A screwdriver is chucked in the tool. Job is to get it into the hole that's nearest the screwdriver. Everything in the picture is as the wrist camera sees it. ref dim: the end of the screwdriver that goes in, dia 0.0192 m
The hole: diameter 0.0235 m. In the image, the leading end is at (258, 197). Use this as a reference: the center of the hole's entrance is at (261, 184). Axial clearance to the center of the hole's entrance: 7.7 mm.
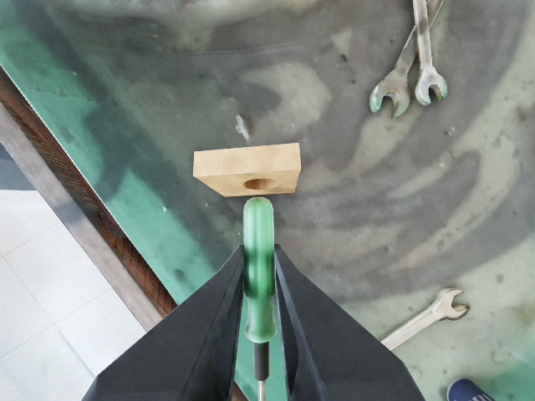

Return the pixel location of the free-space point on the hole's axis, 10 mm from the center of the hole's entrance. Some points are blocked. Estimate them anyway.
(261, 199)
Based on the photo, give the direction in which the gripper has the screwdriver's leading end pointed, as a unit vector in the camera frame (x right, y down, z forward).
[-0.03, -0.99, 0.11]
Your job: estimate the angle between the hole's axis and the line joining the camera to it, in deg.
72°
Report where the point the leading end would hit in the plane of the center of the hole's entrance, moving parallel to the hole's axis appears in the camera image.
(257, 186)
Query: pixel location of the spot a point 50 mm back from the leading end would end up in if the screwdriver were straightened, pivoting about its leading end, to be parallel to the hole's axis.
(260, 278)
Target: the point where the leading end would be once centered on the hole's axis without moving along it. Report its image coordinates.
(261, 196)
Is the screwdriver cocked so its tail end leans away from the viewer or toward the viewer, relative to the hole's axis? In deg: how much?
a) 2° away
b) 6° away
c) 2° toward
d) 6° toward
b
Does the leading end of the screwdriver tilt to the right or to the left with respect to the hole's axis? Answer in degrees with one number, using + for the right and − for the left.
1
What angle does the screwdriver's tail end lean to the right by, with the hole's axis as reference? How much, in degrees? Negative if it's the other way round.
-1
